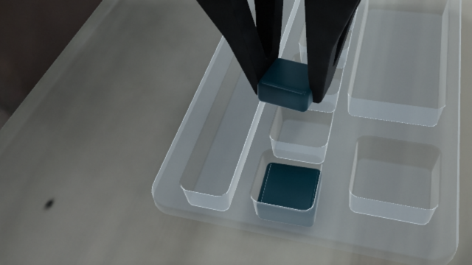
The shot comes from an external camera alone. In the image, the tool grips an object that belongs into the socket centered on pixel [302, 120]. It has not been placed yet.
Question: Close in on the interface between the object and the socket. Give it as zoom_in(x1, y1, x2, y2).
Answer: zoom_in(180, 0, 350, 170)
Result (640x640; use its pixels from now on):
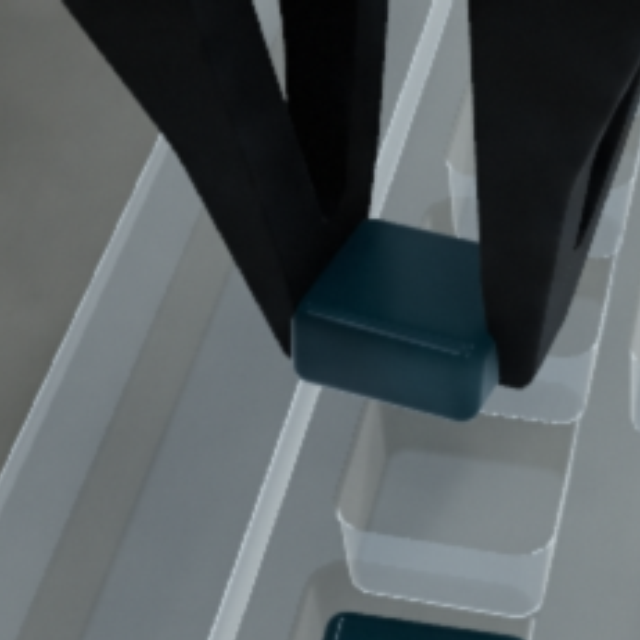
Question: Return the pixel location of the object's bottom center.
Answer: [414, 356]
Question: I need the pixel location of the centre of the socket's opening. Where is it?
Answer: [460, 454]
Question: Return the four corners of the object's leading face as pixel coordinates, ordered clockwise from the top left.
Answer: [361, 286], [536, 328], [472, 434], [287, 385]
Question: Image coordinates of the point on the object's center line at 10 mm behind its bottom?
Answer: [418, 276]
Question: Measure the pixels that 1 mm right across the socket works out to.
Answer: 9.8
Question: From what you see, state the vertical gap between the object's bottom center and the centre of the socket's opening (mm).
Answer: 4 mm
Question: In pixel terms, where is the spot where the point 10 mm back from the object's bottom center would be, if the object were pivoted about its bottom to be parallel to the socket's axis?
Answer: [412, 286]
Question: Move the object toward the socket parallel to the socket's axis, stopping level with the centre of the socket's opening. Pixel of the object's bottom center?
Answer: [414, 379]
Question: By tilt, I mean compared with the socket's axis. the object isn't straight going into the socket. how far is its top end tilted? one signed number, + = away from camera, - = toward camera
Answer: +10°
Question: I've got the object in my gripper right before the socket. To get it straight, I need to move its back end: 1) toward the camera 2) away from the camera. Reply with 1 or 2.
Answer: 1
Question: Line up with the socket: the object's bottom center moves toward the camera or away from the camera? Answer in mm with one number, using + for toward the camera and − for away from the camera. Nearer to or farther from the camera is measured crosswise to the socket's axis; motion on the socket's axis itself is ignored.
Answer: 11
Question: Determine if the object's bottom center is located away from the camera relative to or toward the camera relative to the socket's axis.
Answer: Away
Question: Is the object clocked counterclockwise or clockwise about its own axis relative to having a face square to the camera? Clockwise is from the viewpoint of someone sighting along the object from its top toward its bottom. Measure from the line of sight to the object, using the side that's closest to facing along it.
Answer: Clockwise
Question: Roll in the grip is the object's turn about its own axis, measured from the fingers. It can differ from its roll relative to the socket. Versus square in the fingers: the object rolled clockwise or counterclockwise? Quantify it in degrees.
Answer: Clockwise, 1°
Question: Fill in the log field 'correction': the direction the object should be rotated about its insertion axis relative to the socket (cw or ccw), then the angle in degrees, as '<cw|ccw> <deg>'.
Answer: ccw 9
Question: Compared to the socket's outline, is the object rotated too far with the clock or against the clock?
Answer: with
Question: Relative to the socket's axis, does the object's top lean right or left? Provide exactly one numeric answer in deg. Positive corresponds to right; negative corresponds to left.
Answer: 4
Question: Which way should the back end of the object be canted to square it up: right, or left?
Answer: It should be canted left.
